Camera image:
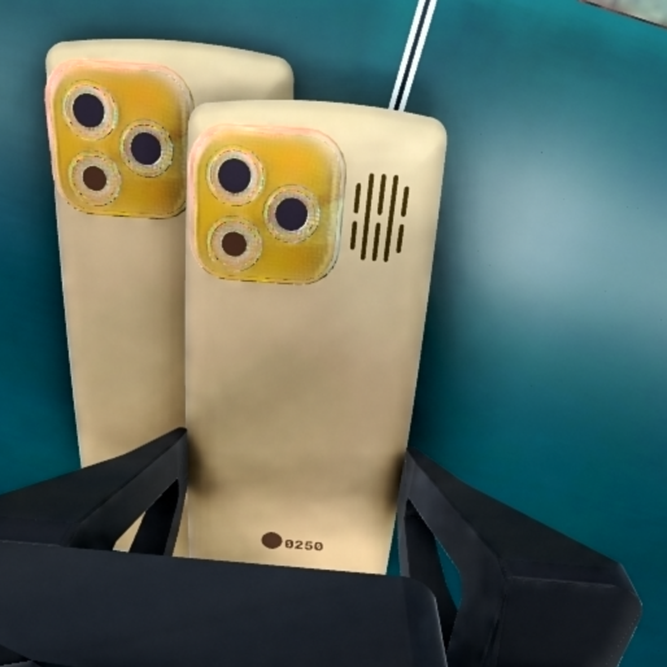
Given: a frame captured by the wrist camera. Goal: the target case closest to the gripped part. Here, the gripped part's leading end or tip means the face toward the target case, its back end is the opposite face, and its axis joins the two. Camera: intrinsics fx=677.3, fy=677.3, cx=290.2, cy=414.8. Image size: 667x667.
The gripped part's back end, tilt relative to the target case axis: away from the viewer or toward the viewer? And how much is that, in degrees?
0°

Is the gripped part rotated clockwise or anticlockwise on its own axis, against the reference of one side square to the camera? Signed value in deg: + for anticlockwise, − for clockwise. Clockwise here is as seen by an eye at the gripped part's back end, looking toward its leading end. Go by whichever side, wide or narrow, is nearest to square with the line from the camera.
2

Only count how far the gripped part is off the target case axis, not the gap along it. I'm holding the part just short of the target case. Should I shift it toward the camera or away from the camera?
I should shift it toward the camera.

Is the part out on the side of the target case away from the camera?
Yes

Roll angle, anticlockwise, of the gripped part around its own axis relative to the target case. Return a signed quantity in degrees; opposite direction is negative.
-1

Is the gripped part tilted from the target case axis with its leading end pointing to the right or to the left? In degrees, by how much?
1° right

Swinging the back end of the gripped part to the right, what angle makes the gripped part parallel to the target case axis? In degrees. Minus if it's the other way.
1
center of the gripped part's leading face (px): (298, 405)
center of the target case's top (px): (168, 356)
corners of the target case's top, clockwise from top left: (36, 57), (269, 67), (259, 561), (100, 552)
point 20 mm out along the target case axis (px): (150, 393)
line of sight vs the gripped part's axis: 28°
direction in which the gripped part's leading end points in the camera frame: [0.06, -0.48, 0.88]
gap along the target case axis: 3 mm
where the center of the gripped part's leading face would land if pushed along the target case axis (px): (298, 399)
